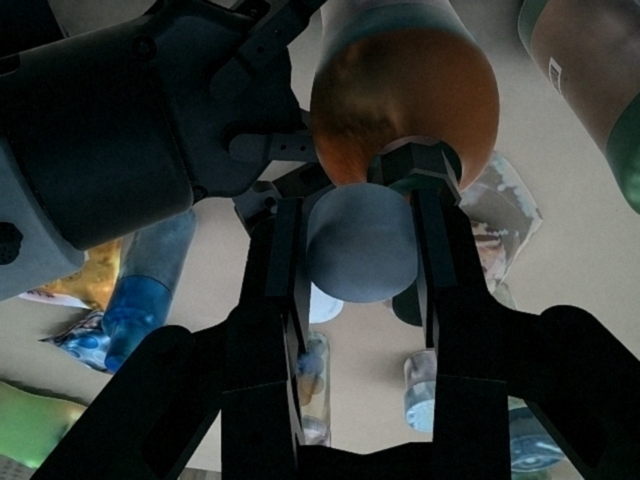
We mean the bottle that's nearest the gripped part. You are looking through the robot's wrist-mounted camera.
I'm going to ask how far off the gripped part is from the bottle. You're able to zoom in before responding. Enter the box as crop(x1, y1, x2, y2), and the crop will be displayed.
crop(170, 50, 500, 380)
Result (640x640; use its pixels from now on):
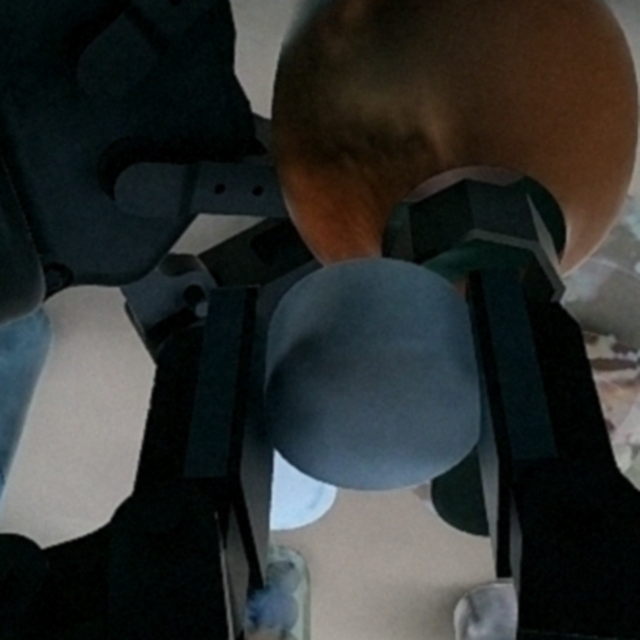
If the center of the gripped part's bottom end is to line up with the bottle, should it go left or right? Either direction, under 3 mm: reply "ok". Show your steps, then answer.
Leading end at [371, 335], bottle at [479, 299]
Gap along the axis ≈ 3.6 mm
Pushed straight on, it lands at [370, 320]
Its miss has a component of 111.4 px left
Scale that way ≈ 6.97 px/mm
Offset = 111.4 / 6.97 = 16.0 mm
Final answer: Right
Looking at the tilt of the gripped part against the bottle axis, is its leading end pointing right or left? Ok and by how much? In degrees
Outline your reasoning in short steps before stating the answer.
Leading end at [371, 335]
10 mm back along its center line: [373, 384]
If it were straight, that would be at [374, 381]
The difference has a component of 1.6 px left
At about 7.33 px/mm, that's 1.6 / 7.33 = 0.2 mm
Its tail end leans asin(0.2 / 10) = 1° that way, so its leading end points right
Final answer: Right, 1°
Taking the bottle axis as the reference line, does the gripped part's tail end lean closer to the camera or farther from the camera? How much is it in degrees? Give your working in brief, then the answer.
If it were straight, the gripped part would be seen about 39° from end-on
It's seen about 42° from end-on
Its tail end leans 42 - 39 = 3° farther from the camera, so its leading end points closer to the camera
Final answer: Farther, 3°
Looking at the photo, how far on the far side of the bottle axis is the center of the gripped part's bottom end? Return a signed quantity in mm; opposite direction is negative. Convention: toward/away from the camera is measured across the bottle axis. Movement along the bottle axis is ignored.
1.1
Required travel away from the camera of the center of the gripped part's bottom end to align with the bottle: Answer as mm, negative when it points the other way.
-1.1
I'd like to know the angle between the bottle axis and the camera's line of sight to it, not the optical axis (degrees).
38°
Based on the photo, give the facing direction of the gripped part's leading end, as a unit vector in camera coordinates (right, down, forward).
[0.03, -0.69, 0.72]
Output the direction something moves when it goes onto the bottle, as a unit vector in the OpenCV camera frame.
[0.01, -0.65, 0.76]
